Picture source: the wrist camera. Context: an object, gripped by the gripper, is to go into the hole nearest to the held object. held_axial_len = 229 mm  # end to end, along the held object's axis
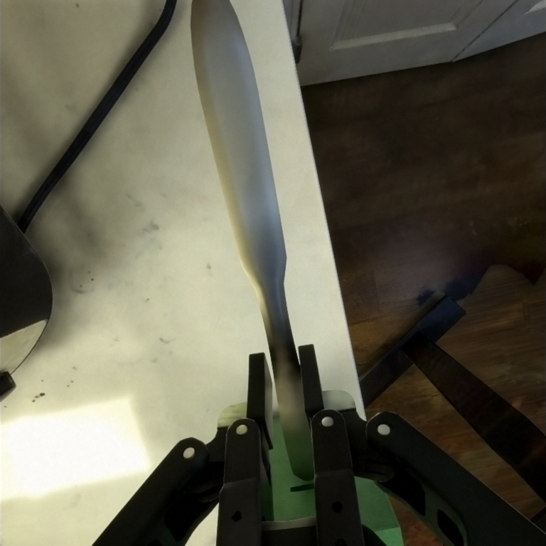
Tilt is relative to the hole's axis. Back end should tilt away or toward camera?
away
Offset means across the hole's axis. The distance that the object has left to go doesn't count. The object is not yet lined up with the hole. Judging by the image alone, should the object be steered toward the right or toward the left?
Toward the left
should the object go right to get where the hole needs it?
no
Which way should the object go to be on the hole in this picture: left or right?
left
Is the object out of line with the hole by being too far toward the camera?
No
